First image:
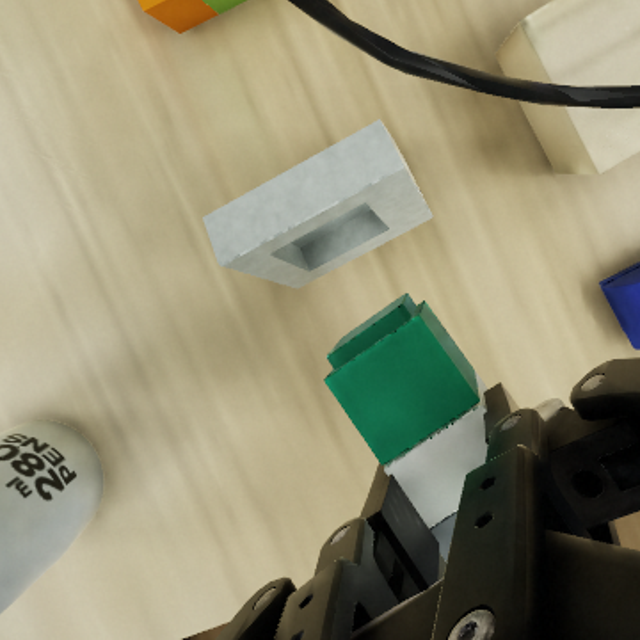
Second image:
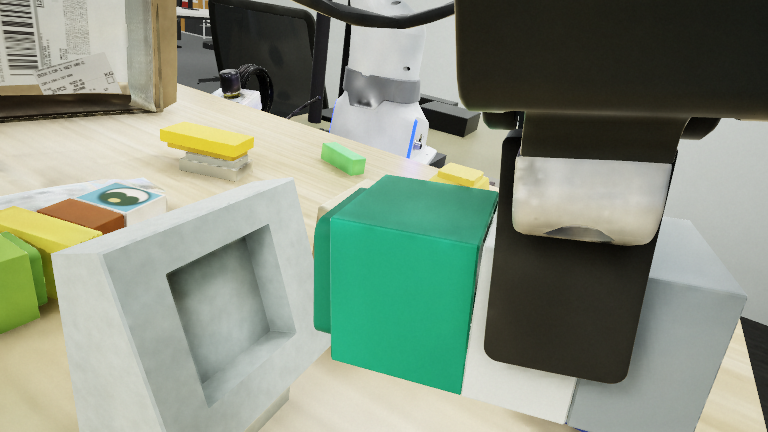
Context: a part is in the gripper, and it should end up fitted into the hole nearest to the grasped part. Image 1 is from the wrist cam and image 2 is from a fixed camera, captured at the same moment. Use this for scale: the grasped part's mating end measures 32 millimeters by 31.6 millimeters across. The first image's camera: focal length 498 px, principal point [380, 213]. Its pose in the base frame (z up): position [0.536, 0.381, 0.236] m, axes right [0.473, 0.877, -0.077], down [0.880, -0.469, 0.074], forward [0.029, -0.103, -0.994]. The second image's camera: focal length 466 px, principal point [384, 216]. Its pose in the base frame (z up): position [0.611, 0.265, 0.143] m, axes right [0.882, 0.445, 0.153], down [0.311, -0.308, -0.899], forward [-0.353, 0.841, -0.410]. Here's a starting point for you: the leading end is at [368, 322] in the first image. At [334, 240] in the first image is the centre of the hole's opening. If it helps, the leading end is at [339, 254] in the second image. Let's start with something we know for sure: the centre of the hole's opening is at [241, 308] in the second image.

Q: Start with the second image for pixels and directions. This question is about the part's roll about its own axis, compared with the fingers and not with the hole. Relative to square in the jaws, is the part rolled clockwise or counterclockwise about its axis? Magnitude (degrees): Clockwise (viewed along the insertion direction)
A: 1° counterclockwise

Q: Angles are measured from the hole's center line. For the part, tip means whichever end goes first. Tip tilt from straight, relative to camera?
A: 14° toward the camera.

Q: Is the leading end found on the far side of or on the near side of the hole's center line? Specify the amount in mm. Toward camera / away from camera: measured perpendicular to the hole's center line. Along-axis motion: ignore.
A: 3.6 mm to the near side

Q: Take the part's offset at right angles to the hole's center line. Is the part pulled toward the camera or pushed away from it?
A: pulled

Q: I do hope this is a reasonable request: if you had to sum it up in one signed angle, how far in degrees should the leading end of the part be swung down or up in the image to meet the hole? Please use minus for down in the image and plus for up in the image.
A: -11°

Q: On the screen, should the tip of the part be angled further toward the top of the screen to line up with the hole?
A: No

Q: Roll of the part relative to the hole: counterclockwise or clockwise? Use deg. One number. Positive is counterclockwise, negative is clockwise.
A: 1

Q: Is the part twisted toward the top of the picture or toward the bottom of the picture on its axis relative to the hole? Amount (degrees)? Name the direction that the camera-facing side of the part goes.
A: 1° down
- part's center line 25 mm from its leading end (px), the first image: [417, 392]
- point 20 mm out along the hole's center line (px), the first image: [357, 292]
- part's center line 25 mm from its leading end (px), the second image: [447, 278]
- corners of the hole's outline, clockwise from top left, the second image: [164, 274], [268, 223], [297, 332], [208, 408]
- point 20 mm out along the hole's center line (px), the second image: [301, 312]
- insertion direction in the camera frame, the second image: [-0.88, 0.05, 0.48]
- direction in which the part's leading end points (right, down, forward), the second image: [-0.94, -0.17, 0.28]
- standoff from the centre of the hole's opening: 33.1 mm
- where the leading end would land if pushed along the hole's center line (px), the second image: [234, 256]
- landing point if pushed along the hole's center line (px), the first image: [327, 227]

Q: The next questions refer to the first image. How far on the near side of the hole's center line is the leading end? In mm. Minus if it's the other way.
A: 14.0

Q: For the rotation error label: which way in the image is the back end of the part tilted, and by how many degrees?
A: Right, 11°

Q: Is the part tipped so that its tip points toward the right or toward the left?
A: Its tip points toward the left.
